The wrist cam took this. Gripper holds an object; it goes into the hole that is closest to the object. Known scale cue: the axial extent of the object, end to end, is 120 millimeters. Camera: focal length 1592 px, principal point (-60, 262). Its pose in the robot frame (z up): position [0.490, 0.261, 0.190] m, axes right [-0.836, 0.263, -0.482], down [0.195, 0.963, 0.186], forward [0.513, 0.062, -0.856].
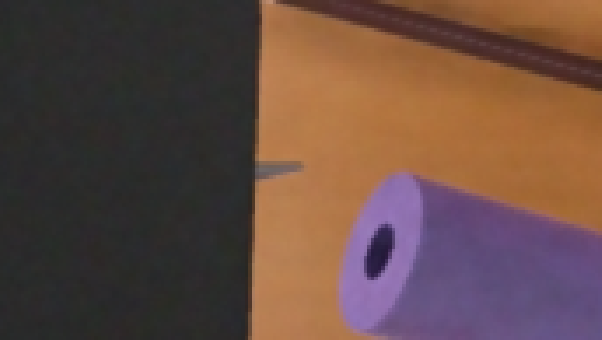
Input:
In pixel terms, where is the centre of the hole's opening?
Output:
(379, 252)

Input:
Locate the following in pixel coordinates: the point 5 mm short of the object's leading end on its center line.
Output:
(261, 170)

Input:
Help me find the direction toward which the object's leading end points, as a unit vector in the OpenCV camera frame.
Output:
[0.98, -0.12, 0.19]

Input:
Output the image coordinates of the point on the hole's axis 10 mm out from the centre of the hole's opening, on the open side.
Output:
(290, 225)

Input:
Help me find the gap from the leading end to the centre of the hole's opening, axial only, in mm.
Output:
7.4 mm

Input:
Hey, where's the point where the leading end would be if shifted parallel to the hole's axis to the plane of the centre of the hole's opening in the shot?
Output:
(369, 185)

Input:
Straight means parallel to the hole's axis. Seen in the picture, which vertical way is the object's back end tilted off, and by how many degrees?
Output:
Down, 21.9°

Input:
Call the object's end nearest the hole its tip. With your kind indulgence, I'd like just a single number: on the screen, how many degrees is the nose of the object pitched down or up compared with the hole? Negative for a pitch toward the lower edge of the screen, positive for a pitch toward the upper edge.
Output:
+21.9°

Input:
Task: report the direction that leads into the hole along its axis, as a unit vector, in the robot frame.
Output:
[-0.66, 0.52, -0.54]

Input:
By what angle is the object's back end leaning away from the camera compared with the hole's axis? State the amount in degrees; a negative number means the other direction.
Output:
-5.4

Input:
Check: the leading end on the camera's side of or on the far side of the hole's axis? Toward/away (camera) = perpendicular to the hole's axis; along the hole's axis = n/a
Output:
far side

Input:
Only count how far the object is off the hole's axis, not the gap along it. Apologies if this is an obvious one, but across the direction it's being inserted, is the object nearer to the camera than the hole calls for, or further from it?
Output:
further

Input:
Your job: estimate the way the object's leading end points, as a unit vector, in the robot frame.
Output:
[-0.74, 0.16, -0.65]

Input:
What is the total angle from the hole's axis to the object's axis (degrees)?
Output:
22.5°
